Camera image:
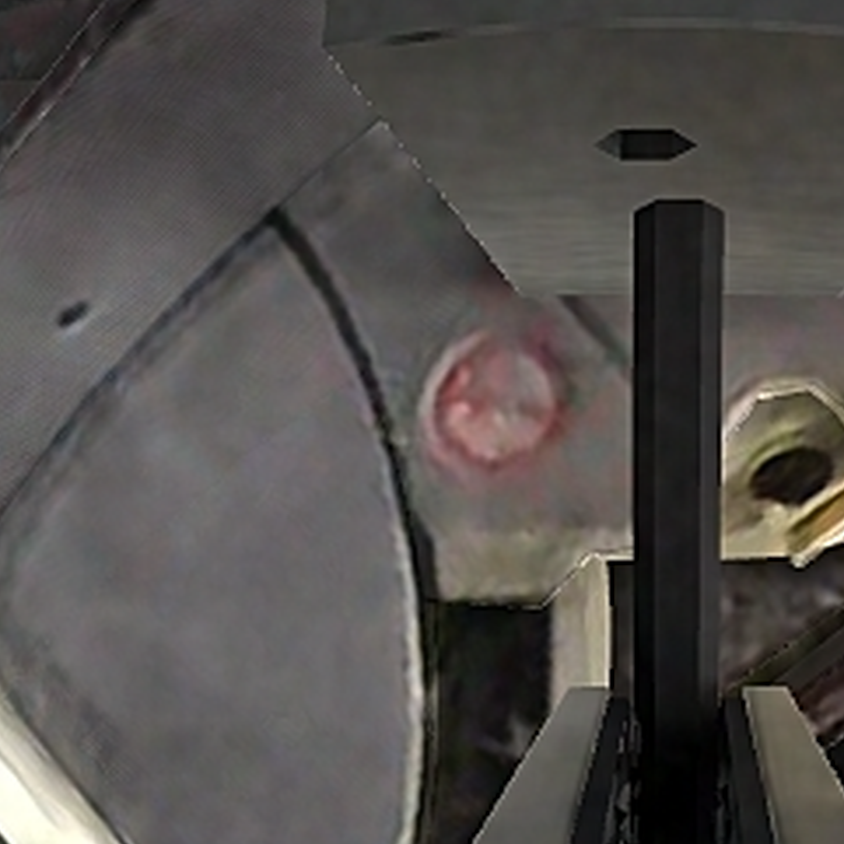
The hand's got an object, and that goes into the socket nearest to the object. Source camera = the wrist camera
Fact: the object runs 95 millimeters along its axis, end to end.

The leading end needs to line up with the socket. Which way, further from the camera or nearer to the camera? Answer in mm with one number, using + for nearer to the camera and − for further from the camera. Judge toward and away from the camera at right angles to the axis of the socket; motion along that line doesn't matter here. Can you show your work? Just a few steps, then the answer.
Leading end at (679, 207), socket at (644, 145)
Gap along the axis ≈ 9.7 mm
Pushed straight in, it lands at (681, 112)
Its miss has a component of 33.1 px nearer to the camera
Scale that way ≈ 3.71 px/mm
Offset = 33.1 / 3.71 = 8.9 mm
Answer: -8.9

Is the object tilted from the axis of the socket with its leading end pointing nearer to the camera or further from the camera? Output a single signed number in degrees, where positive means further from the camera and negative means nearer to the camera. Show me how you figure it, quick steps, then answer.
If it were straight, the object would be seen about 73° from end-on
It's seen about 74° from end-on
Its rear end leans 74 - 73 = 1° further from the camera, so its leading end points nearer to the camera
Answer: -1

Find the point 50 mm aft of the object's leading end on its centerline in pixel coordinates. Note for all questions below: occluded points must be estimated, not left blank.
(676, 750)

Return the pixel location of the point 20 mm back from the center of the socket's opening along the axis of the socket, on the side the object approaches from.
(640, 333)

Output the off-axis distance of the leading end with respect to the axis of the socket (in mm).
9.5 mm
